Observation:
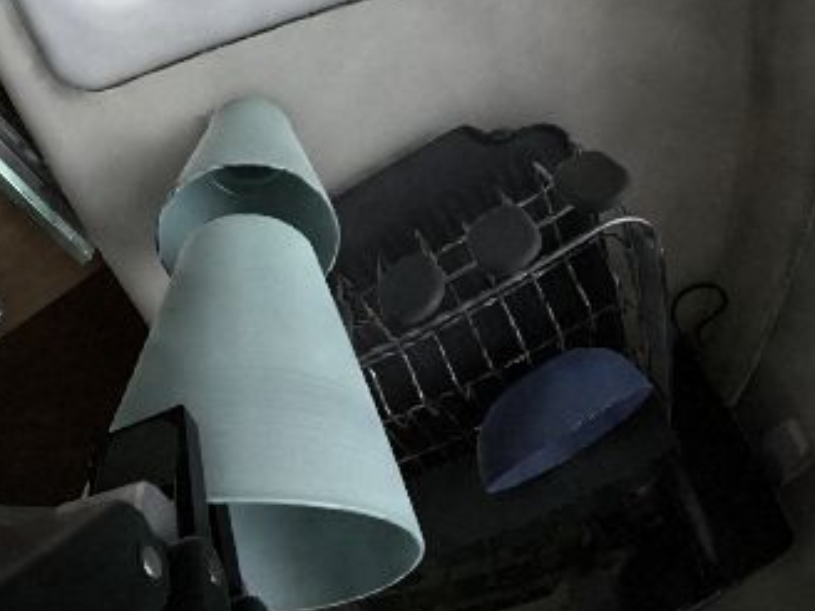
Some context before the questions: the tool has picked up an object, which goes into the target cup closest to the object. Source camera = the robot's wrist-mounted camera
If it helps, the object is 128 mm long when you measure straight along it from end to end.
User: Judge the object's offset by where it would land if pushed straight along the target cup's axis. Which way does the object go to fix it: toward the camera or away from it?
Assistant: Away from the camera, 11 mm.
